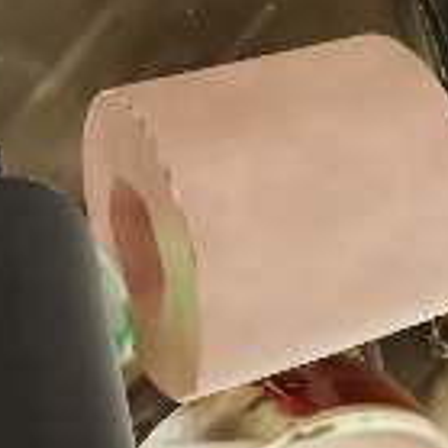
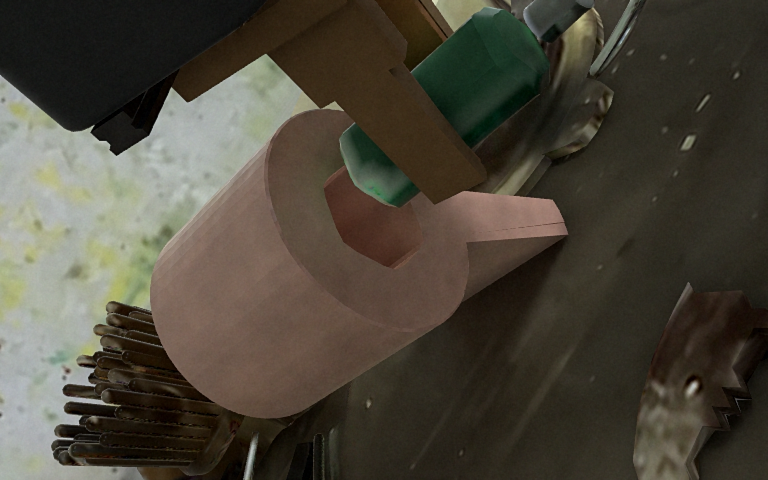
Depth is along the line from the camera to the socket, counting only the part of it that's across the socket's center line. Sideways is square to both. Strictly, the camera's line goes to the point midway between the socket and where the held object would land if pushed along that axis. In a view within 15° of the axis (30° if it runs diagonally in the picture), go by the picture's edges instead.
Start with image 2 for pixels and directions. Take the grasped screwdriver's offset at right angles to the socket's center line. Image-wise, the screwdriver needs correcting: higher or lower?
Lower
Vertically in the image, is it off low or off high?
High
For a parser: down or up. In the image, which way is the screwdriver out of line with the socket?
up
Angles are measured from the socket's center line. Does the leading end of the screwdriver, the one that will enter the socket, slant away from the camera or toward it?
toward
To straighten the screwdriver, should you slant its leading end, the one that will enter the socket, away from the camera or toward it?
away
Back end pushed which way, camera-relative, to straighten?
Toward the camera.
